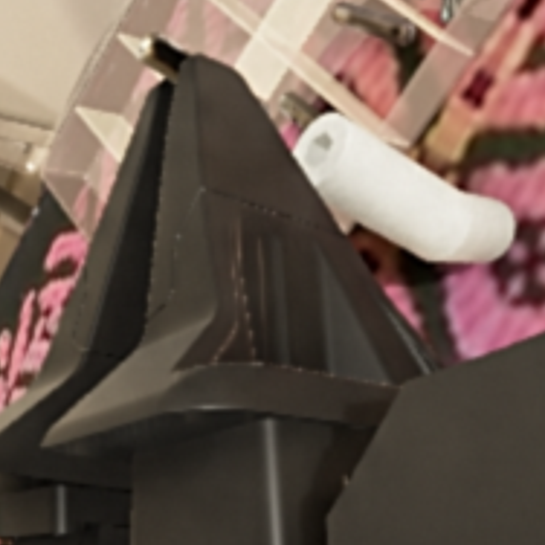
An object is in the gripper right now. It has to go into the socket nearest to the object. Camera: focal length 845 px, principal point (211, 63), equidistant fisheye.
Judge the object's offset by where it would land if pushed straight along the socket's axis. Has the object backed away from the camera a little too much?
Yes
